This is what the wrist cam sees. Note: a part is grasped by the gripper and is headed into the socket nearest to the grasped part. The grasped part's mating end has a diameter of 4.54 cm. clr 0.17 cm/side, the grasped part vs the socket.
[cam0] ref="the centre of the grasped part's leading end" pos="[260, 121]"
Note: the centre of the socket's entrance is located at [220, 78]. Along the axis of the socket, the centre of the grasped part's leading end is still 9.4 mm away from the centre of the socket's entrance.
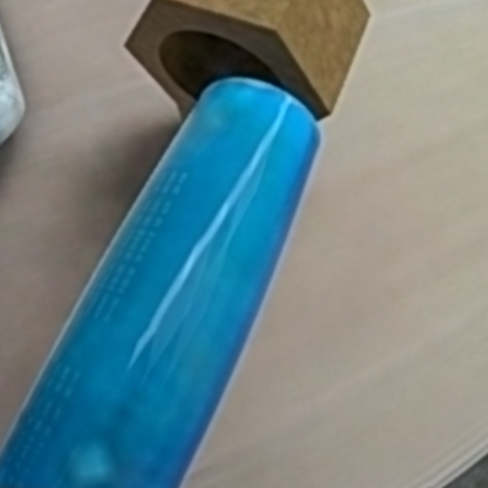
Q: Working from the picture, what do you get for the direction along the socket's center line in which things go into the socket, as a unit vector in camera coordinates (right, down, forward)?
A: [0.42, -0.81, 0.41]
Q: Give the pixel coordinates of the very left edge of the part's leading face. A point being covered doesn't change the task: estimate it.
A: [203, 92]
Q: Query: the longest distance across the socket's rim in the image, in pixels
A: 141 px
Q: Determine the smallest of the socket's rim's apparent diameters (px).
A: 70 px
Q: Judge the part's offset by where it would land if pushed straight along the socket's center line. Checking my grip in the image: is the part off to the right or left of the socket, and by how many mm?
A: Right, 18.9 mm
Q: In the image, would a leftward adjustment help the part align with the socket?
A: Yes
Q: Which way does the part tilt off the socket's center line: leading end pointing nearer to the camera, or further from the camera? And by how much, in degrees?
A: further, 7°
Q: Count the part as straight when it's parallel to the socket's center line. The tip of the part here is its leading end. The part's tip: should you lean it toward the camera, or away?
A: toward
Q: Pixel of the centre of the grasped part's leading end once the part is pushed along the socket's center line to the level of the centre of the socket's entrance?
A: [271, 100]
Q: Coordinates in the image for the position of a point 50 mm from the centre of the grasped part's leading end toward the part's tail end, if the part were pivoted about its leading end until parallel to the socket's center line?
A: [196, 253]
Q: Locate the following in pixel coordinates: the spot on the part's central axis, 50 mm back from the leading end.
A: [199, 249]
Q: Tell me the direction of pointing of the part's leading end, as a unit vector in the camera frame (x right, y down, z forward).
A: [0.40, -0.76, 0.52]
